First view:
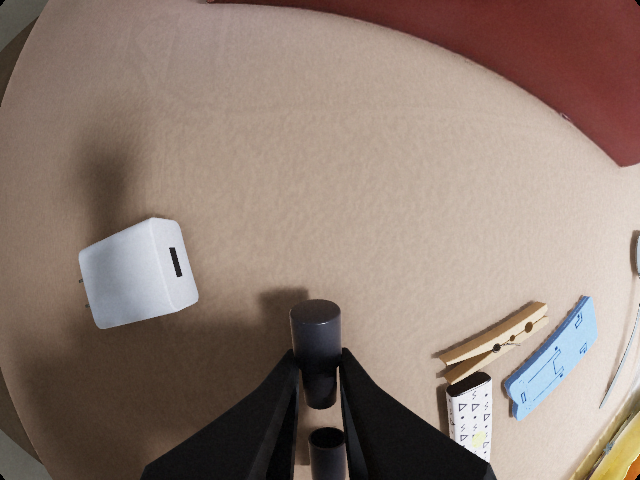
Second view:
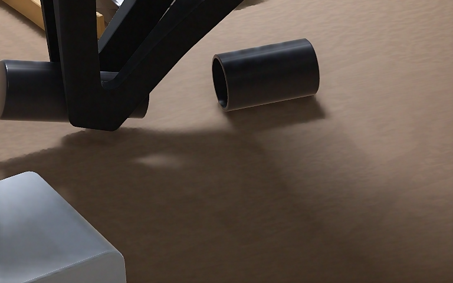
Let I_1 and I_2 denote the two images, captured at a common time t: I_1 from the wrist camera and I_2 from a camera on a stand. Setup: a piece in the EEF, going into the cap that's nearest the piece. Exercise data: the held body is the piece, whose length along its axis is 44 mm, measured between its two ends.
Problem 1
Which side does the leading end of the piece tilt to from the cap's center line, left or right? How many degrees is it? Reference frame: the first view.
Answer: Right, 1 degree

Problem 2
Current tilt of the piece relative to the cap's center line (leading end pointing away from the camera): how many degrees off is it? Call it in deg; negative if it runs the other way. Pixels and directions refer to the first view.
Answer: 14

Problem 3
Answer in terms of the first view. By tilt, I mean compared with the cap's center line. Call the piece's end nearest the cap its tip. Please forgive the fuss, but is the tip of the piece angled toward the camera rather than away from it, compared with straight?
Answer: No

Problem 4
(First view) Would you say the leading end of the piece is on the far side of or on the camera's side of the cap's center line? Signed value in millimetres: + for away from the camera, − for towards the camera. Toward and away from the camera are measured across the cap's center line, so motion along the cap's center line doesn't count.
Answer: -1.7

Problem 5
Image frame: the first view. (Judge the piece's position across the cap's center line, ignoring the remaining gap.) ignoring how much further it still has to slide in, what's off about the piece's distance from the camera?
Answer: it's too close
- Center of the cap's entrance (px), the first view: (327, 437)
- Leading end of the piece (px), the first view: (320, 397)
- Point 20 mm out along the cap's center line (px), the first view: (325, 404)
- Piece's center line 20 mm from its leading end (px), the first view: (318, 363)
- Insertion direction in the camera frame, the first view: [0.04, 1.00, -0.01]
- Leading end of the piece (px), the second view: (142, 95)
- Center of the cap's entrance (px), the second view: (219, 83)
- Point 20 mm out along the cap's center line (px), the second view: (156, 94)
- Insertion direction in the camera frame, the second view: [0.95, -0.19, 0.24]
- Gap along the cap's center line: 24.9 mm
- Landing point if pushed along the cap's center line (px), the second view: (221, 81)
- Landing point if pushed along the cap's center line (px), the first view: (322, 440)

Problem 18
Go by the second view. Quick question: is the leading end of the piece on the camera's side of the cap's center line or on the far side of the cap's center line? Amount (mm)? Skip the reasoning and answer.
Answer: Camera's side, 2.6 mm

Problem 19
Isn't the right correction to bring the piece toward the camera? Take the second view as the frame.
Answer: No

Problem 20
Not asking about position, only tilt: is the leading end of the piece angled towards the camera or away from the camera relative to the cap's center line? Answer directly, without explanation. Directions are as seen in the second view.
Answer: Away

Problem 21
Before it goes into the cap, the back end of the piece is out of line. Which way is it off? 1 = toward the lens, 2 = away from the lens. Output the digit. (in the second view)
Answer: 1
